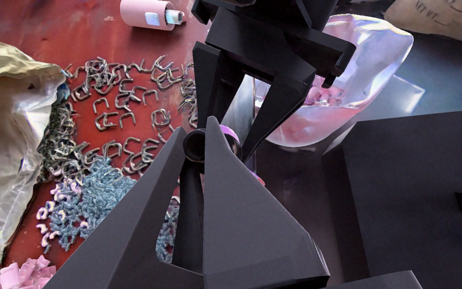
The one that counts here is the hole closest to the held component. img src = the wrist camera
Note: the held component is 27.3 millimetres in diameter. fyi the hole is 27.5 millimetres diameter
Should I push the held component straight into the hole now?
No. Swing the held component's top 4° right and 8° toward the top of the picture, pivoting on its bottom. Shift the held component 4.1 mm left and 7.1 mm toward the top of the picture. Then guide it straight in.
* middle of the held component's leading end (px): [222, 154]
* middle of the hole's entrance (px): [217, 145]
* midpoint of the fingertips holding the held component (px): [200, 130]
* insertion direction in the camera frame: [0.11, 0.26, 0.96]
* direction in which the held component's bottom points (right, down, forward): [0.17, 0.12, 0.98]
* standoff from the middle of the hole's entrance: 4.0 mm
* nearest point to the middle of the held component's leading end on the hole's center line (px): [216, 144]
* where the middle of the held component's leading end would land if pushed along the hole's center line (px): [223, 155]
